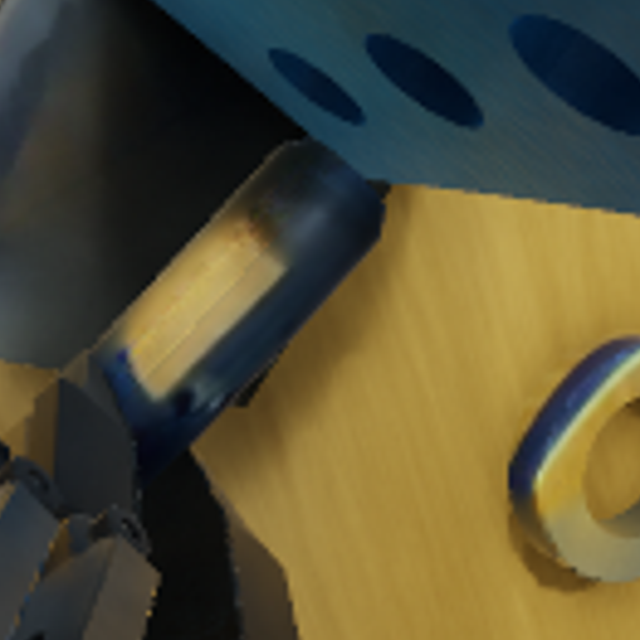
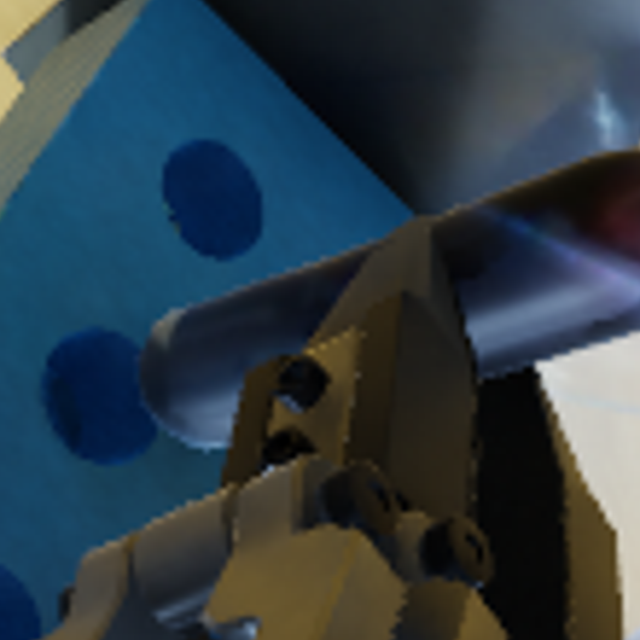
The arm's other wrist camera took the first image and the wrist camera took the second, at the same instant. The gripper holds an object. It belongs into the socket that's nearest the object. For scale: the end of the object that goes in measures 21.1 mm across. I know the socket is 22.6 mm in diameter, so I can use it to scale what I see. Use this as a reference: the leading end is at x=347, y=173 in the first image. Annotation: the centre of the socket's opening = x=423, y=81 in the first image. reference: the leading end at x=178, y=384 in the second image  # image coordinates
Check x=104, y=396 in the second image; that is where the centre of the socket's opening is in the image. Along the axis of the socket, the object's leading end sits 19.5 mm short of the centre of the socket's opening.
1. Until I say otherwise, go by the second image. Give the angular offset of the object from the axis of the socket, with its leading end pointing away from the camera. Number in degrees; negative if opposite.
-5.9

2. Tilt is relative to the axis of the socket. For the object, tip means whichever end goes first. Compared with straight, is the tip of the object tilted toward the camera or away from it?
The tip is tilted 5.9° toward the camera.
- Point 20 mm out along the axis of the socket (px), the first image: x=347, y=181
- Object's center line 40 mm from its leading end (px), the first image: x=166, y=368
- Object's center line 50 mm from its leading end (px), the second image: x=446, y=302
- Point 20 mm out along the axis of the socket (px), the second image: x=177, y=373
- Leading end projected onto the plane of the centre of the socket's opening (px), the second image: x=106, y=406
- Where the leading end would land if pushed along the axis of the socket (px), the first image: x=421, y=76
